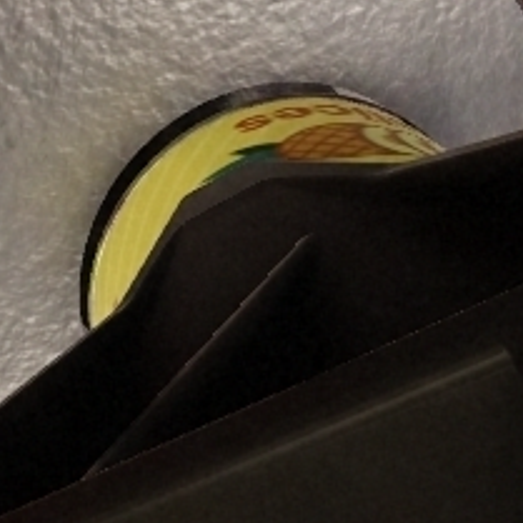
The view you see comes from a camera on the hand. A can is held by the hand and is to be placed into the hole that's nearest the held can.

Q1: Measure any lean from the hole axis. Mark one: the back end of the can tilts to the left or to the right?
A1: left

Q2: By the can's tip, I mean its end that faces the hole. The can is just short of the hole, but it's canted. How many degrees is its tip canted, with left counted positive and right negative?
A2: -3°

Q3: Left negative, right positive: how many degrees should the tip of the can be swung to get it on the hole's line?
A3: -3°

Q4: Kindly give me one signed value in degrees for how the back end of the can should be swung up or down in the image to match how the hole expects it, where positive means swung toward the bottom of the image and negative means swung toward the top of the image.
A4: -2°

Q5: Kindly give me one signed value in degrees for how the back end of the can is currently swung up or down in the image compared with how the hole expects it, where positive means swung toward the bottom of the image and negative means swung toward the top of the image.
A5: +2°

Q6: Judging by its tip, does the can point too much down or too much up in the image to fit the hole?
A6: up
